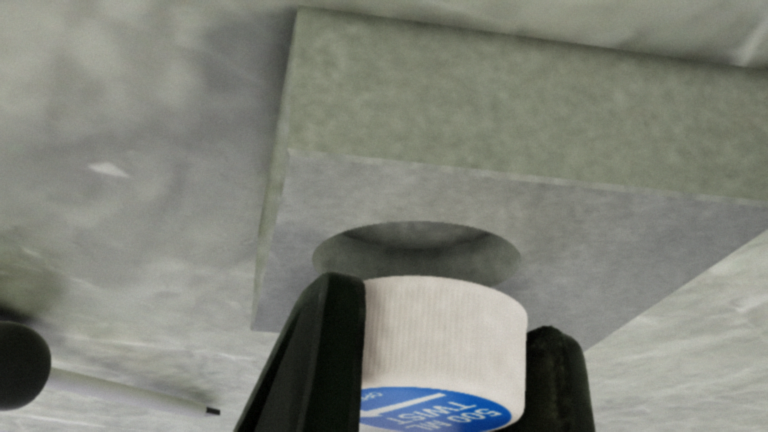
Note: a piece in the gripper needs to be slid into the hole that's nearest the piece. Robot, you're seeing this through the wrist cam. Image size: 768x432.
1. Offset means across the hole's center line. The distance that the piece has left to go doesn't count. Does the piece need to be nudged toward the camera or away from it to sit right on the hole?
Toward it
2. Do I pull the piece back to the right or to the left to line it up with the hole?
left
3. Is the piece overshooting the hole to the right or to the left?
right
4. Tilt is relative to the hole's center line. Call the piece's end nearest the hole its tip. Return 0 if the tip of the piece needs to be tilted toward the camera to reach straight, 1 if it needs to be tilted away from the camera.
0
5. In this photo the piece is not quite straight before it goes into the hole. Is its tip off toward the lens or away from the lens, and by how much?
Away from the lens, 2°
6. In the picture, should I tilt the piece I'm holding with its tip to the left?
Yes
